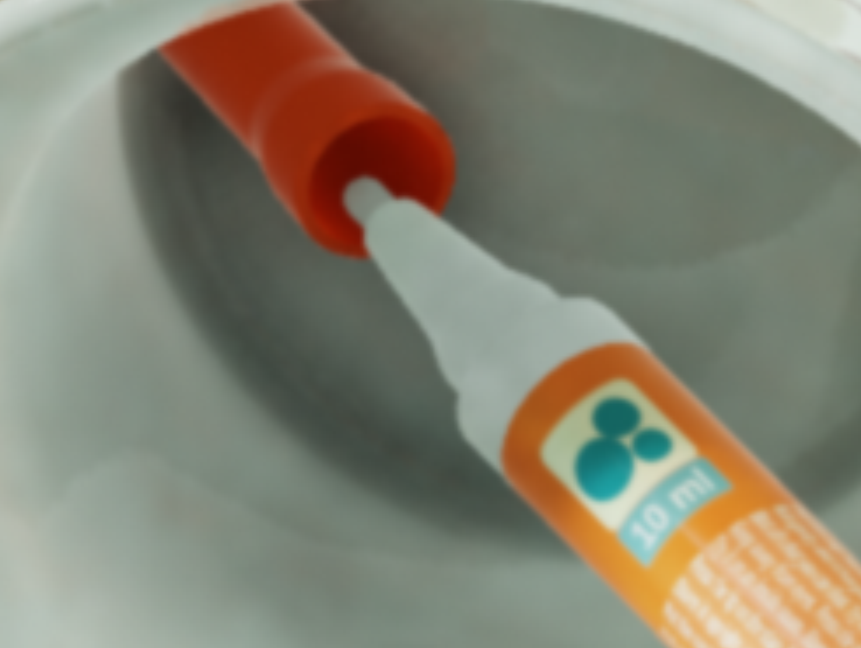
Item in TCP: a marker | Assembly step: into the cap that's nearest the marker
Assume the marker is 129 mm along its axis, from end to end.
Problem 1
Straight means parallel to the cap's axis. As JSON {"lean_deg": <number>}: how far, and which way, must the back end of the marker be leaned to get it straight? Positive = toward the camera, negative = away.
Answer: {"lean_deg": 4.0}
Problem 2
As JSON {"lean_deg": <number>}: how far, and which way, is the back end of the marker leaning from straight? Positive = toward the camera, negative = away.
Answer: {"lean_deg": -4.0}
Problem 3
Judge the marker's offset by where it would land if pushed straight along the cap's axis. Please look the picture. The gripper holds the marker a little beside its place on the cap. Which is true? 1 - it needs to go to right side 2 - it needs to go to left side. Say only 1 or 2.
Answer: 1
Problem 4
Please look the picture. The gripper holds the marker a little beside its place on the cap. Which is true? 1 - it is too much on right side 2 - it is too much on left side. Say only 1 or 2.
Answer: 2
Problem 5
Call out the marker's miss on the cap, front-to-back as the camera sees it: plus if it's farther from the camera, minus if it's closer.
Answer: -2.5 mm
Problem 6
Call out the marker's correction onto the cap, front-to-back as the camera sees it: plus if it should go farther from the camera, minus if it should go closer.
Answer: +2.5 mm
